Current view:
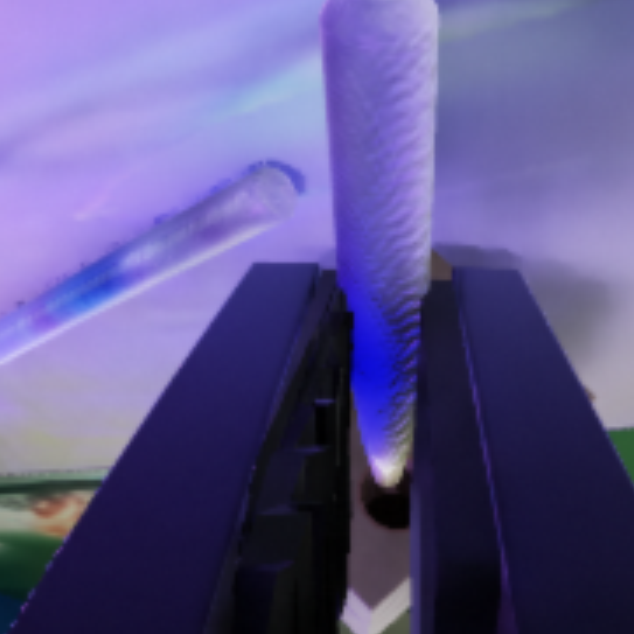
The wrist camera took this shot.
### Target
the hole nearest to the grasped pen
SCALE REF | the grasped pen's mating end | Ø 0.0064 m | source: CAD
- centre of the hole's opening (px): [398, 493]
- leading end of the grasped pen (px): [387, 477]
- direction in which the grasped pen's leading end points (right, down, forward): [0.00, 0.59, 0.80]
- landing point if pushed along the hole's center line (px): [384, 498]

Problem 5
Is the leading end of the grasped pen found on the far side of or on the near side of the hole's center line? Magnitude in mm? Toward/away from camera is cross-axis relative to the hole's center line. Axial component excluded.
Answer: near side, 1.1 mm

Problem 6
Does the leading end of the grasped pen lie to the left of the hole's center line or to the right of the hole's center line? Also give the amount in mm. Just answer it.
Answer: left, 1.6 mm

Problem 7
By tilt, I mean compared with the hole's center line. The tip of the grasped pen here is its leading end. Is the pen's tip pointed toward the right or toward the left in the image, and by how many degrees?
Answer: Toward the right, 5°

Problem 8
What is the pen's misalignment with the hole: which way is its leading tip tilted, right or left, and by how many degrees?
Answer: Right, 5 degrees

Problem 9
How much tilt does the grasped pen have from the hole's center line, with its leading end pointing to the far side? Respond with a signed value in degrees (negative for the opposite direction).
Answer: -11
